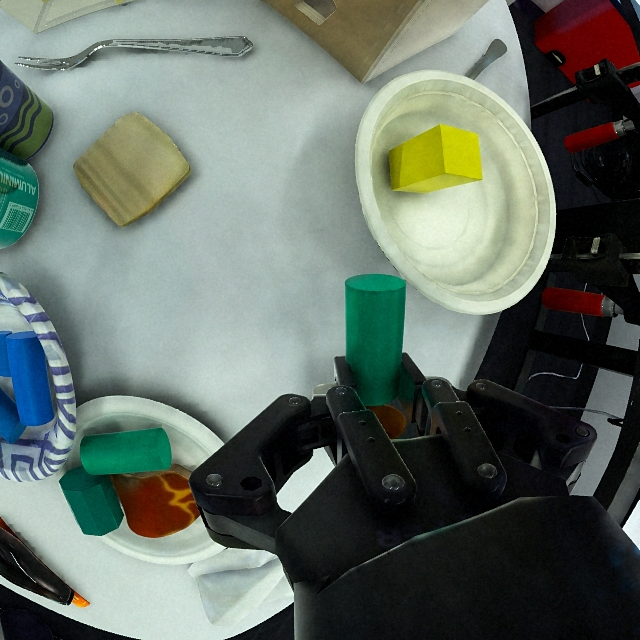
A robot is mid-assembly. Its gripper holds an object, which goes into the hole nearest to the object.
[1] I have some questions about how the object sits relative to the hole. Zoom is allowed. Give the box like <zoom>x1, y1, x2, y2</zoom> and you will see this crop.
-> <zoom>270, 260, 520, 510</zoom>
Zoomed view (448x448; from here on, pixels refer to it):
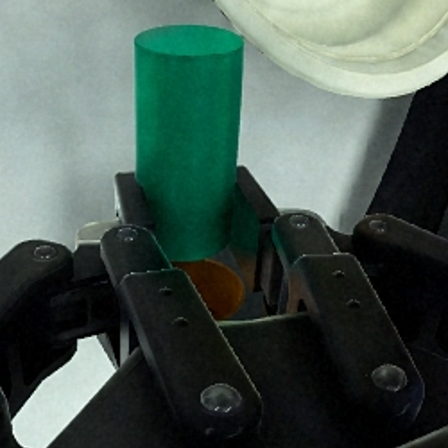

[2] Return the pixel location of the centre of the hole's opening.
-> (193, 289)

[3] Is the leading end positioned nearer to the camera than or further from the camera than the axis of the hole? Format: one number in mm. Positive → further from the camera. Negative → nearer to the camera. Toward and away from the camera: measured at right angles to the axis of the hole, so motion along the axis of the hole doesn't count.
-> 7

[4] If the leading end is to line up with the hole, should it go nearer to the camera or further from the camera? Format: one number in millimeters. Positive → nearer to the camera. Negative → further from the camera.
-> 7

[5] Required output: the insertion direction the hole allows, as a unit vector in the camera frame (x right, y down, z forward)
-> [0.04, 0.91, 0.40]

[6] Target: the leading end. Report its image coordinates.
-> (183, 233)

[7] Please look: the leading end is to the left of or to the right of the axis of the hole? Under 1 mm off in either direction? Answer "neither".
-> left

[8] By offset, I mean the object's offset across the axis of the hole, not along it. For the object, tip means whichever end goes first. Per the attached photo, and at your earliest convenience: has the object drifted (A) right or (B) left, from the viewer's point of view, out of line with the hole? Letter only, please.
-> B

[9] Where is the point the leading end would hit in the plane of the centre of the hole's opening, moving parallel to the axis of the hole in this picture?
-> (180, 272)

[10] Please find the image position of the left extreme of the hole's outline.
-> (144, 285)

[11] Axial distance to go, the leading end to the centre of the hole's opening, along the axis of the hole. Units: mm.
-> 15 mm

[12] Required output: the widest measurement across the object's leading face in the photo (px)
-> 95 px

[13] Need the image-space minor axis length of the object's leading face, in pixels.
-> 55 px

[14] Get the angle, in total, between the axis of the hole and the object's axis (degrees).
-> 1°
